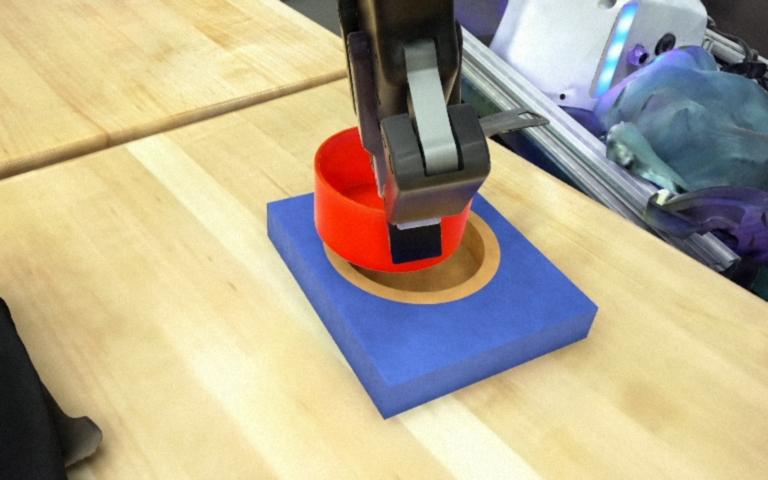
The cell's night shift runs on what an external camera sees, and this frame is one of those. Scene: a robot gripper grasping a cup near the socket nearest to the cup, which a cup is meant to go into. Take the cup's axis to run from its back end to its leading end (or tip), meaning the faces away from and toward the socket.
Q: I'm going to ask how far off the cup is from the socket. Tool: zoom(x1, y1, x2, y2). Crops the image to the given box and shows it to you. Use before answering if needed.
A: zoom(170, 110, 500, 440)
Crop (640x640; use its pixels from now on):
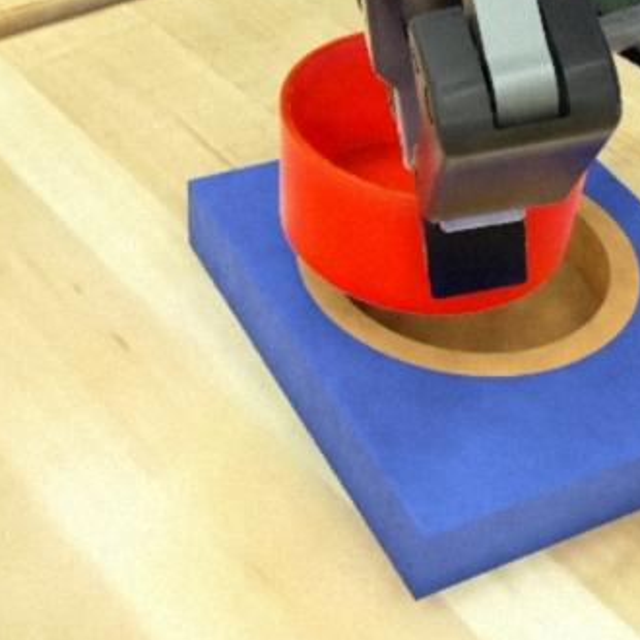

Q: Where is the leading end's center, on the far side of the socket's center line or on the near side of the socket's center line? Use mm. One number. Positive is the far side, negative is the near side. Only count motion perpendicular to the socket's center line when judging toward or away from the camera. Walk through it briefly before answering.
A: Leading end at [423, 225], socket at [469, 254]
Gap along the axis ≈ 10.4 mm
Pushed straight in, it lands at [419, 257]
Its miss has a component of 10.0 px to the near side
Scale that way ≈ 2.49 px/mm
Offset = 10.0 / 2.49 = 4.0 mm
So: -4.0

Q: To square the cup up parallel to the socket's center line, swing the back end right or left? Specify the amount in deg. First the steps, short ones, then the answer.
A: Leading end at [423, 225]
10 mm back along its center line: [427, 192]
If it were straight, that would be at [427, 193]
The difference has a component of 0.3 px right
At about 4.13 px/mm, that's 0.3 / 4.13 = 0.1 mm
Its back end leans asin(0.1 / 10) = 1° that way, so its leading end points left
So: left, 1°

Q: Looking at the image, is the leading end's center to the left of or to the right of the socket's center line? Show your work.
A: Leading end at [423, 225], socket at [469, 254]
Gap along the axis ≈ 10.4 mm
Pushed straight in, it lands at [419, 257]
Its miss has a component of 48.8 px left
Scale that way ≈ 3.95 px/mm
Offset = 48.8 / 3.95 = 12.4 mm
So: left
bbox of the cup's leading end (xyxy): [282, 145, 561, 319]
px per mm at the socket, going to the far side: 2.5
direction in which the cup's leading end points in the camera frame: [-0.10, 0.77, 0.63]
